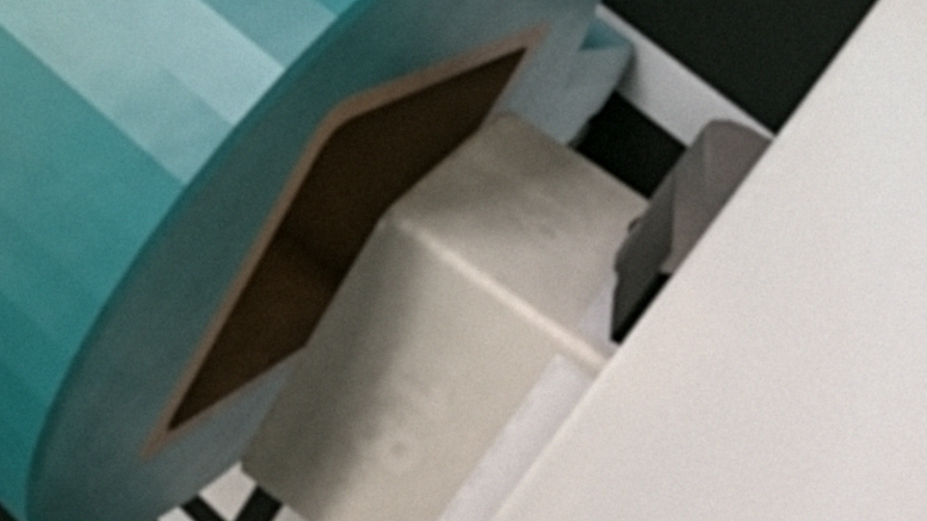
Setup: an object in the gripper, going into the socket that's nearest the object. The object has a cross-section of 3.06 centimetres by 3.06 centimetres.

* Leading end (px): (375, 278)
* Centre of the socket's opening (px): (354, 232)
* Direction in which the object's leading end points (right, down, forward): [-0.81, -0.57, 0.15]
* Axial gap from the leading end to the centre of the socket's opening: 4 mm
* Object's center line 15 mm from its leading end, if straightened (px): (502, 387)
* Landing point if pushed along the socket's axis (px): (346, 254)
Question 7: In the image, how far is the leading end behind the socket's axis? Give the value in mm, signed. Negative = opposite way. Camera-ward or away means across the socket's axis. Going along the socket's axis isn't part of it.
+3
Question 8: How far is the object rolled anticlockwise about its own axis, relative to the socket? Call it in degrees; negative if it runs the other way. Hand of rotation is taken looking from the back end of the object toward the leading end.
-1
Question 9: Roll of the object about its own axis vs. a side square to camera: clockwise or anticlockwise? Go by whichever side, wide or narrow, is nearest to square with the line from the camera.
Anticlockwise
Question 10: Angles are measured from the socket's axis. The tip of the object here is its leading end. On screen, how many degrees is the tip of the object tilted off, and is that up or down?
5°, down
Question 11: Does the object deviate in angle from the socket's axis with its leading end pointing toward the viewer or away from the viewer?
Toward
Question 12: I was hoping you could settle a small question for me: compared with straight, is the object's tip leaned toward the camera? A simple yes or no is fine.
Yes
